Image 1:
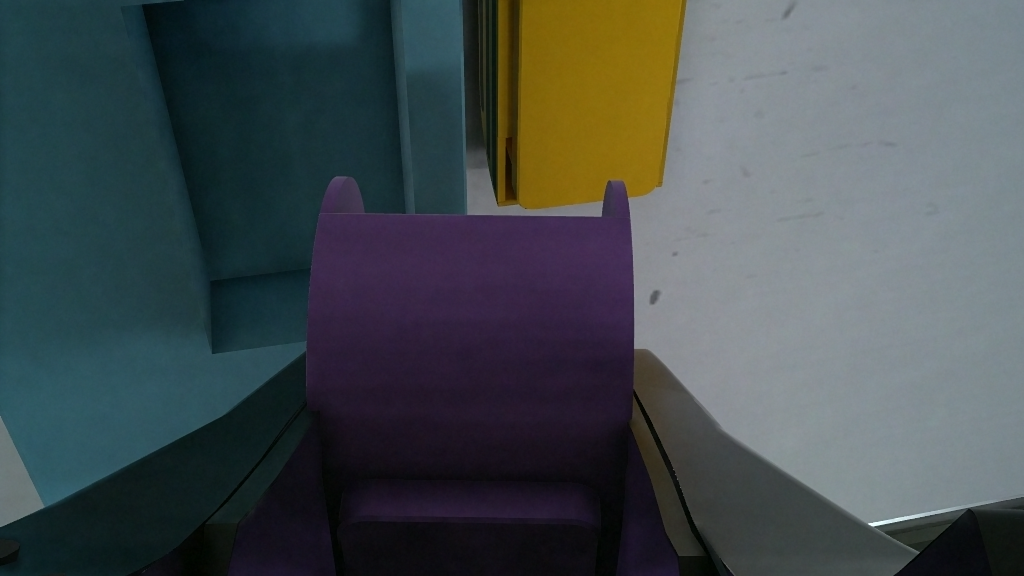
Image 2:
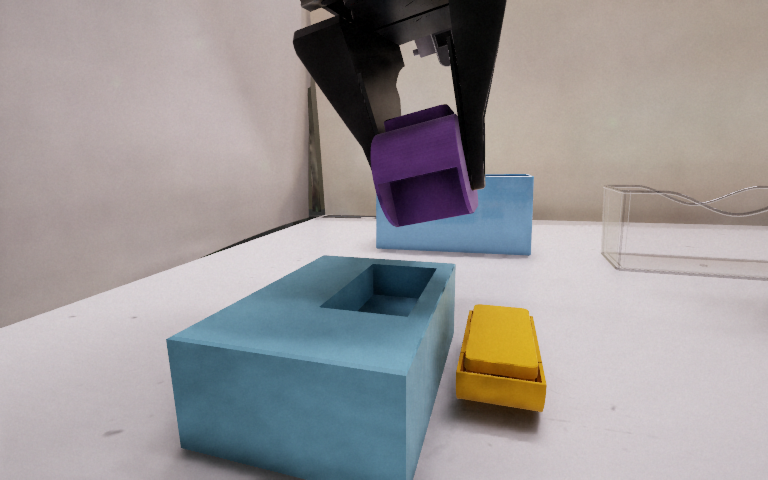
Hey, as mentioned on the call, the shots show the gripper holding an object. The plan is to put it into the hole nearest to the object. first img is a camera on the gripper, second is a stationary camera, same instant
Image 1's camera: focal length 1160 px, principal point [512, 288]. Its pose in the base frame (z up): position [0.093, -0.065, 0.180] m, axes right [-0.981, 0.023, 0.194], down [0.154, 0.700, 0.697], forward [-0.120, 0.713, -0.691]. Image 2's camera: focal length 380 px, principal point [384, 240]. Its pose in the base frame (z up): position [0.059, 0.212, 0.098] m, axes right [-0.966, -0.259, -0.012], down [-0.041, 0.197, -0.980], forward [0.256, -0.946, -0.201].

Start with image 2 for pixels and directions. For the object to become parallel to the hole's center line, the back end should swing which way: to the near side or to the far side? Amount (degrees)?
4° to the near side
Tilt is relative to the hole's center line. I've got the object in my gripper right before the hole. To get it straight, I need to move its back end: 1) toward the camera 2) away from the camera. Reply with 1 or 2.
1
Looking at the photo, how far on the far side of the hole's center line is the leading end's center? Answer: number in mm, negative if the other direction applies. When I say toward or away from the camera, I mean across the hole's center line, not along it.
-2.0
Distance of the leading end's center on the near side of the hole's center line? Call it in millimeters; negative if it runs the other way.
2.0
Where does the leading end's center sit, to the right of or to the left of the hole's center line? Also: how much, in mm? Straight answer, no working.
23.6 mm right
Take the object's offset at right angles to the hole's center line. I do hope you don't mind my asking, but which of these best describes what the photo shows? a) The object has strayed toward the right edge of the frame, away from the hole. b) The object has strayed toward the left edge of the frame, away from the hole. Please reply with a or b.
a
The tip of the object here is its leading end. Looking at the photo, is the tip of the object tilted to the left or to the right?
To the right.
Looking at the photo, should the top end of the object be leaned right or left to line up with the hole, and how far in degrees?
Right, 12°
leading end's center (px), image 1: [484, 306]
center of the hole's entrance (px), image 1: [294, 189]
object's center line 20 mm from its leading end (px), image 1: [479, 423]
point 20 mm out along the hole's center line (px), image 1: [303, 281]
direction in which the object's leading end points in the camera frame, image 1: [0.02, -0.70, 0.72]
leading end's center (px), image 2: [439, 216]
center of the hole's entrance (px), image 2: [386, 284]
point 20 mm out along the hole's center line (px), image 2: [386, 242]
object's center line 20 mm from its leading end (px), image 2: [430, 170]
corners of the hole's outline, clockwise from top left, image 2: [318, 307], [372, 263], [437, 268], [407, 316]
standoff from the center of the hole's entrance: 32.4 mm
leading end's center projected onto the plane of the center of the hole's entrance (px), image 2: [438, 286]
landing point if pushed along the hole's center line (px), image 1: [446, 155]
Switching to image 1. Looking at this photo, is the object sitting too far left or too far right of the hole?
It's sitting too far right.
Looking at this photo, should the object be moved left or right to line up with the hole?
It should be moved left.
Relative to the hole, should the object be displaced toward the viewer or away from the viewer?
Away from the viewer
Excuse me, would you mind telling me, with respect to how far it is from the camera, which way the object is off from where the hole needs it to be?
Too near the camera
